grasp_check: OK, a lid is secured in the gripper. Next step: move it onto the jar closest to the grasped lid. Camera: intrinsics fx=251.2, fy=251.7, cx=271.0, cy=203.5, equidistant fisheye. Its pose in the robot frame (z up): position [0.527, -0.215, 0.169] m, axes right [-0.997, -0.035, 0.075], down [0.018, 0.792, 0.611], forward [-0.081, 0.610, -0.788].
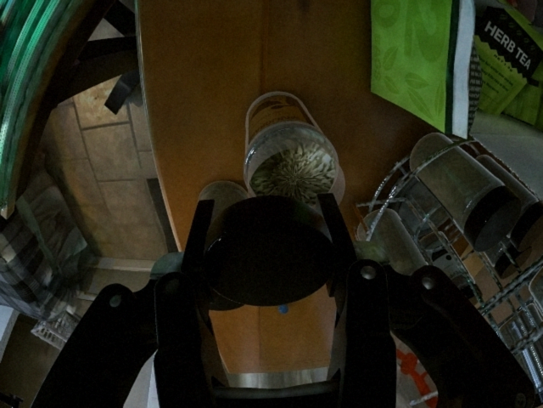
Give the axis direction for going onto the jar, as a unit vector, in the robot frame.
[0.00, 0.00, -1.00]
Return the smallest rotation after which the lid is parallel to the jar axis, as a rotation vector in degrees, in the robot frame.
[-1, 0, 0]
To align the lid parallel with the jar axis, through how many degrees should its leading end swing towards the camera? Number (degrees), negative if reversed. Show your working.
If it were straight, the lid would be seen about 47° from end-on
It's seen about 46° from end-on
Its rear end leans 47 - 46 = 1° towards the camera, so its leading end points away from the camera
Final answer: 1
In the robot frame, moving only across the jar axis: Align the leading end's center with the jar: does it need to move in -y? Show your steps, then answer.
Move right ≈ 14.5 mm, along [-0.98, -0.19, 0.00]
Move away from the camera ≈ -6.9 mm, along [-0.19, 0.98, 0.00]
y: 14.5 × -0.19 + -6.9 × 0.98 = -9.5 mm
Final answer: yes
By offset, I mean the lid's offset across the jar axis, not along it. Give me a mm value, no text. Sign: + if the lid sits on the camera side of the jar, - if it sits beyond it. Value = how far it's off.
-6.9
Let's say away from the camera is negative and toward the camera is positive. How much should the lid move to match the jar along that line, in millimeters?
+6.9 mm
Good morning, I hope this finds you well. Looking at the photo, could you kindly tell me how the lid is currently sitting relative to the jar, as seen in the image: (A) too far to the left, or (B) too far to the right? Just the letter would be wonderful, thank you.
A
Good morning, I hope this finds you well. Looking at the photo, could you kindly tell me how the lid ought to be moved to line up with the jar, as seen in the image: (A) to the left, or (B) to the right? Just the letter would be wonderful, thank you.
B
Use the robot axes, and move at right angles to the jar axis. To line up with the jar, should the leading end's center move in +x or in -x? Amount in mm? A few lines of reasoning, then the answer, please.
Move right ≈ 14.5 mm, along [-0.98, -0.19, 0.00]
Move away from the camera ≈ -6.9 mm, along [-0.19, 0.98, 0.00]
x: 14.5 × -0.98 + -6.9 × -0.19 = -12.9 mm
Final answer: -x, 12.9 mm
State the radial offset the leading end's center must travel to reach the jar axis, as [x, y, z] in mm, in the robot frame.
[-12.9, -9.6, 0.0]
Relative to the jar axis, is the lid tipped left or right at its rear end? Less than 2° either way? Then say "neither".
neither
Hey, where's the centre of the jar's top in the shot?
[293, 178]
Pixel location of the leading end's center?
[267, 246]
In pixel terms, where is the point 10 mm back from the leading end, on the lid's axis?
[269, 267]
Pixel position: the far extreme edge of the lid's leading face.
[276, 281]
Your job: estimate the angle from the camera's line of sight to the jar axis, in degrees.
33°
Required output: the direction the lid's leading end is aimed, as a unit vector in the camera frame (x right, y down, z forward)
[-0.07, -0.59, 0.80]
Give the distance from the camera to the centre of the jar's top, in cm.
10.9 cm
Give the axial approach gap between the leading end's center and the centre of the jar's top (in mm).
30.0 mm
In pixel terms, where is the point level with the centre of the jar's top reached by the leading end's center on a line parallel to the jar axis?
[263, 196]
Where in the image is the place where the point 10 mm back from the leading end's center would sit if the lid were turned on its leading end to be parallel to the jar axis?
[269, 267]
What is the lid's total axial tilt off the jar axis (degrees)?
1°
